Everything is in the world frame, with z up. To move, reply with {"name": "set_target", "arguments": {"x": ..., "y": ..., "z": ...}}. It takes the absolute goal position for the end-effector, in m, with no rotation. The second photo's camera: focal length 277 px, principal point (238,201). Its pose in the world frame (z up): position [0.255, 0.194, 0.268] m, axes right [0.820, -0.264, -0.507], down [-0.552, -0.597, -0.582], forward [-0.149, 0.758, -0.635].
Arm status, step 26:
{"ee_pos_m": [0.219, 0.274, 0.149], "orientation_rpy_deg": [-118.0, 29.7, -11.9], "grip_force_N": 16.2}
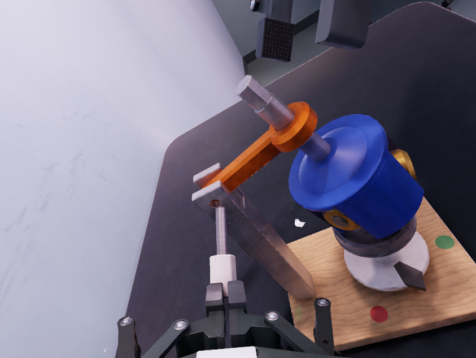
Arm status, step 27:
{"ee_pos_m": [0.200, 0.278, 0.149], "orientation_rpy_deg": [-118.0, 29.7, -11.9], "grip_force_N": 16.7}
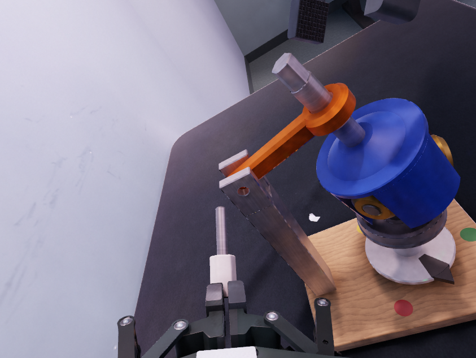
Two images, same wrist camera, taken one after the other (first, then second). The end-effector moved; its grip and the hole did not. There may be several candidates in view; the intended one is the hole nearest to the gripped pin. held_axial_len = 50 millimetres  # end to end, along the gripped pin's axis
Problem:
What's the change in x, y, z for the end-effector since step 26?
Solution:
[-0.019, 0.004, 0.000]
